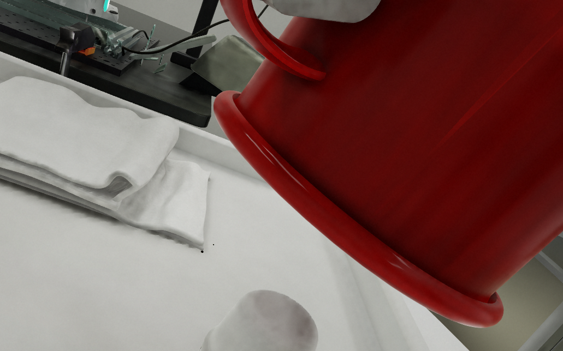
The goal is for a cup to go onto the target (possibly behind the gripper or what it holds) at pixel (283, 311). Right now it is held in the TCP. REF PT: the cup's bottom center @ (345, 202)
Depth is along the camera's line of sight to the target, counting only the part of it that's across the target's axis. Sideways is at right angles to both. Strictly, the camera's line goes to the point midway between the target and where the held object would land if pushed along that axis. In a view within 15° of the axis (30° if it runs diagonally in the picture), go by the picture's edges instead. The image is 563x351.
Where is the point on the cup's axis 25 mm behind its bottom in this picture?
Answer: (409, 129)
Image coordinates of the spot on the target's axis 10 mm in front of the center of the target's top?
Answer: (297, 287)
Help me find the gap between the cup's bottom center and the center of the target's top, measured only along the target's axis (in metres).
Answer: 0.0409
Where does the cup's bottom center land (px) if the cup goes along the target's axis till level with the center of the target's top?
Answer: (283, 310)
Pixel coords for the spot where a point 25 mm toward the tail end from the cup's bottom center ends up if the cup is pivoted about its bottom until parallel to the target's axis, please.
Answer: (392, 119)
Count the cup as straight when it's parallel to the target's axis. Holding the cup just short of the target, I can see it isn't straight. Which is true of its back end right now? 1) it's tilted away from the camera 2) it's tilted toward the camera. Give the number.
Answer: 1
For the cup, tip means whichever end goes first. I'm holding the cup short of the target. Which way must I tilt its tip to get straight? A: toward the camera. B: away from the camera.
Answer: B
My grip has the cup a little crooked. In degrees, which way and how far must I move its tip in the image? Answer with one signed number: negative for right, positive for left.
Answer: -11°
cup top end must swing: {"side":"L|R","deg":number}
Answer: {"side":"L","deg":11}
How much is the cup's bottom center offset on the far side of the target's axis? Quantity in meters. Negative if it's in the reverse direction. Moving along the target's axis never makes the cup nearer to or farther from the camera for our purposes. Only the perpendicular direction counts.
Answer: 0.0003
